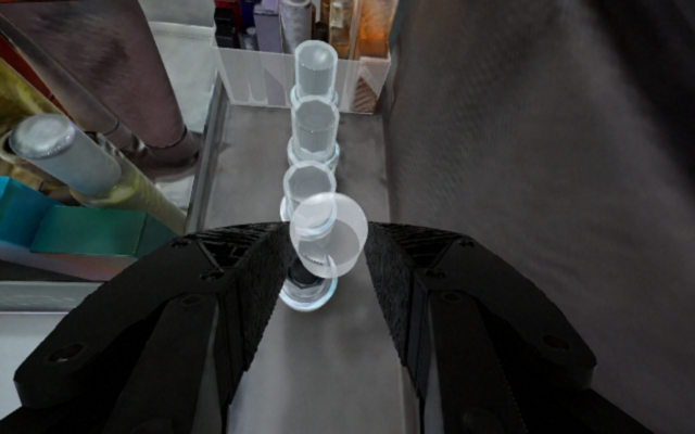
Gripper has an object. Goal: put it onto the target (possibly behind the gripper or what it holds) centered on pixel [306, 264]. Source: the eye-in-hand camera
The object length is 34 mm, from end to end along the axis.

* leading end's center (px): [329, 247]
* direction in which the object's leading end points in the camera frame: [-0.06, 0.34, 0.94]
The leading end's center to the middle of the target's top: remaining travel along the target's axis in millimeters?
Can't tell exactly when looking along the axis: probably 3 to 19 mm. A side view would help.
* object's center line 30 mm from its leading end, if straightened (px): [335, 227]
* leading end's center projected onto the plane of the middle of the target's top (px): [327, 252]
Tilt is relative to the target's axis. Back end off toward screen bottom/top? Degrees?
Toward screen bottom, 2°
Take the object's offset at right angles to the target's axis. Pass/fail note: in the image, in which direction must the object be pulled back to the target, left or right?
Left
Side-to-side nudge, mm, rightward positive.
-11 mm
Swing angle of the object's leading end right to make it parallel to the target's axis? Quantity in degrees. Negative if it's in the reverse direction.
-5
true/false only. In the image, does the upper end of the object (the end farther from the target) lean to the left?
true
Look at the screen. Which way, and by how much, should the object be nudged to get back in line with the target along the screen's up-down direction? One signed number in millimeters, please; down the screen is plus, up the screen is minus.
+7 mm
